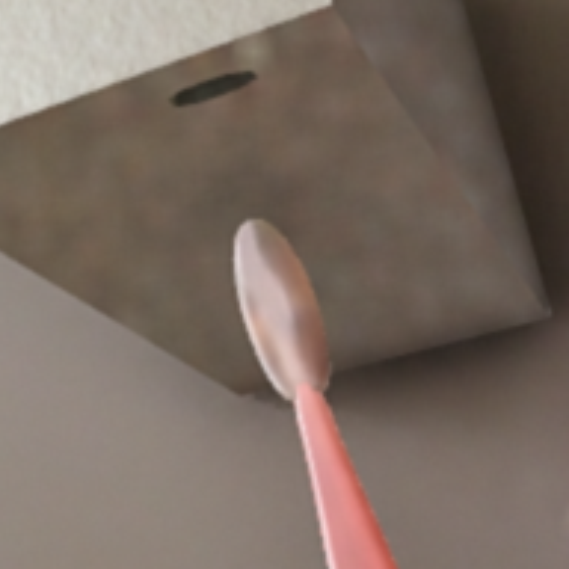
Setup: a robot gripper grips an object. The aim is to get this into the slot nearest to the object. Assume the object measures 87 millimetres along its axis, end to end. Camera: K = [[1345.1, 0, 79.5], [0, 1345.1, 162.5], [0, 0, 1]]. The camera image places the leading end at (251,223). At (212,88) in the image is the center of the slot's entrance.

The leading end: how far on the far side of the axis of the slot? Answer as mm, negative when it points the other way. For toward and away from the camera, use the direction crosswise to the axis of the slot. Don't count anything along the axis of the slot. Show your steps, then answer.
Leading end at (251,223), slot at (212,88)
Gap along the axis ≈ 7.6 mm
Pushed straight in, it lands at (238,148)
Its miss has a component of 63.4 px farther from the camera
Scale that way ≈ 5.45 px/mm
Offset = 63.4 / 5.45 = 11.6 mm
Answer: 11.6
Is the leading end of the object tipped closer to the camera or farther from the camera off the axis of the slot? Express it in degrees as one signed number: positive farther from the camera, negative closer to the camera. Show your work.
Leading end at (251,223)
20 mm back along its center line: (321,437)
If it were straight, that would be at (291,445)
The difference has a component of 1.1 px closer to the camera
At about 3.19 px/mm, that's 1.1 / 3.19 = 0.3 mm
Its back end leans asin(0.3 / 20) = 1° that way, so its leading end points farther from the camera
Answer: 1
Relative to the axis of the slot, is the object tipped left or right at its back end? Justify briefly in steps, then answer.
Leading end at (251,223)
20 mm back along its center line: (321,437)
If it were straight, that would be at (291,445)
The difference has a component of 30.8 px right
At about 12.4 px/mm, that's 30.8 / 12.4 = 2.5 mm
Its back end leans asin(2.5 / 20) = 7° that way, so its leading end points left
Answer: Right
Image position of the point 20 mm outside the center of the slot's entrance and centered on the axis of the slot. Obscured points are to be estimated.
(251,312)
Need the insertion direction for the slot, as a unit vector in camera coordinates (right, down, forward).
[-0.10, -0.88, 0.46]
